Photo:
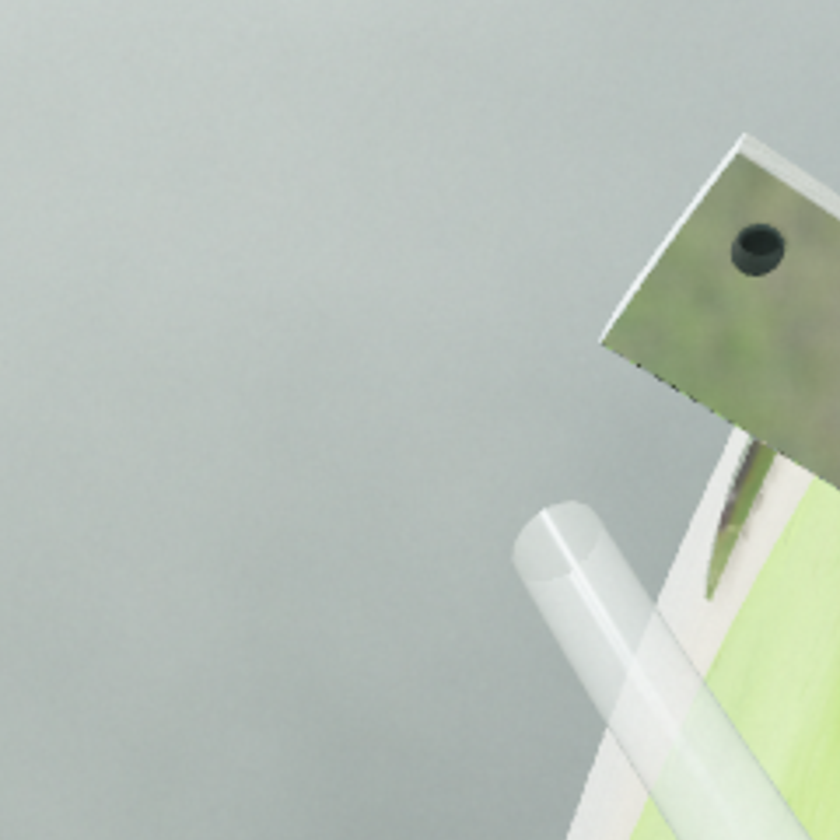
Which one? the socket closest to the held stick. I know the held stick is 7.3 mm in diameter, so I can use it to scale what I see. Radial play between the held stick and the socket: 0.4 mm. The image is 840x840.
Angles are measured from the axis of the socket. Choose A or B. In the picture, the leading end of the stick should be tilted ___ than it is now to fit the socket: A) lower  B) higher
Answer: A

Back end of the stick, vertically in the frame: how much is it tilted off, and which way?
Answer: 26°, down

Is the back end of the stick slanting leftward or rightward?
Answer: It slants rightward.

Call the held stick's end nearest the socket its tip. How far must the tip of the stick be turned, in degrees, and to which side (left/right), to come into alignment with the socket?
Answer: 21 degrees, right

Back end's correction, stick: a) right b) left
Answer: b

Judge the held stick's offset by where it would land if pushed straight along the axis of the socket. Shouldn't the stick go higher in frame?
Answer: No

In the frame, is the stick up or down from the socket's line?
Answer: It's up from the line in the frame.

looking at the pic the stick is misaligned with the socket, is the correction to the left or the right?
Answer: to the right

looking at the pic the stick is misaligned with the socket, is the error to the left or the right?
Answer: to the left
